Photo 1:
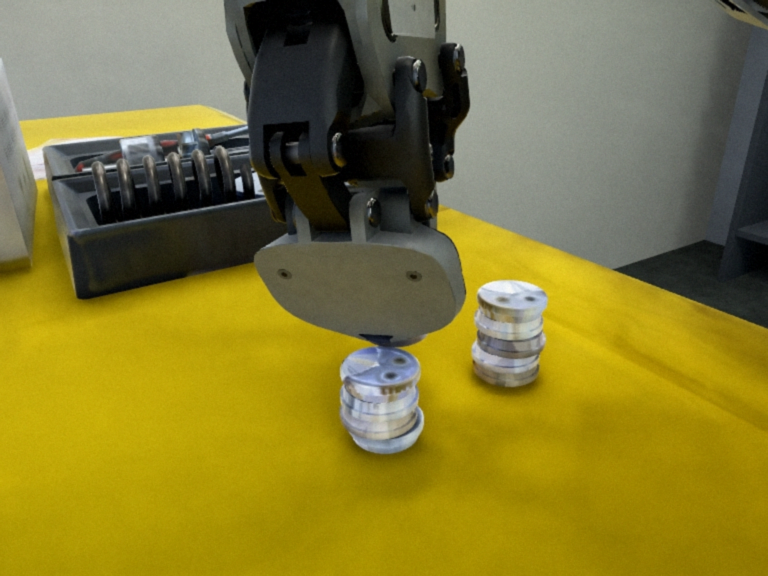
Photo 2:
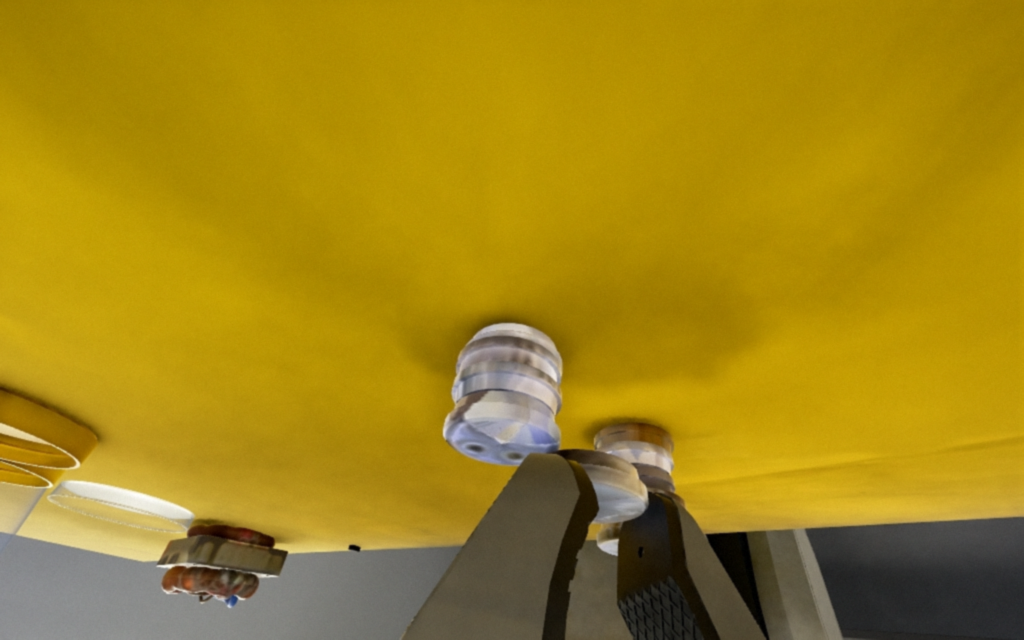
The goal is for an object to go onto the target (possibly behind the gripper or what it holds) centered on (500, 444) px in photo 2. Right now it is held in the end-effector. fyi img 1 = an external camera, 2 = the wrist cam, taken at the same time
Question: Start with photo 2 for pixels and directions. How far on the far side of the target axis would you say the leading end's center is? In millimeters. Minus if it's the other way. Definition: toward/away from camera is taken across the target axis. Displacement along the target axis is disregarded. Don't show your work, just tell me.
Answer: 4

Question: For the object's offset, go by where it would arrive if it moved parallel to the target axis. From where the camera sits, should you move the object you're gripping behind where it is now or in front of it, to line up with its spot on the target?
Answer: In front

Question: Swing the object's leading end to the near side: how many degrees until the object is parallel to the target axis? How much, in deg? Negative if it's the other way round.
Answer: 1

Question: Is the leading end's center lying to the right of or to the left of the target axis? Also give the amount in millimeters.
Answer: Right, 18 mm

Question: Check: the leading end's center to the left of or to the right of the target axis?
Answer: Right

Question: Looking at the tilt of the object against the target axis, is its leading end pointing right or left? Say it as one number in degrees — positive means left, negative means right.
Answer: 0
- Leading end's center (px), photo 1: [395, 330]
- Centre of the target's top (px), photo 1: [380, 364]
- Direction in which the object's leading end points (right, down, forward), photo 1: [0.04, 0.90, 0.43]
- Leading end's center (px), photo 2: [582, 472]
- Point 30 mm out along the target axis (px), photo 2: [476, 616]
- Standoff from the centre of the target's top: 3 mm
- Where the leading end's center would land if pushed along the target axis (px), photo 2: [582, 460]
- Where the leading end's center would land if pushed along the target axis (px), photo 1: [395, 337]

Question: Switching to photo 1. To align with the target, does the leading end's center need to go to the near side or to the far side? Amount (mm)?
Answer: Near side, 18 mm

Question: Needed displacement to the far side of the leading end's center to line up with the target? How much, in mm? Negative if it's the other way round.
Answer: -18
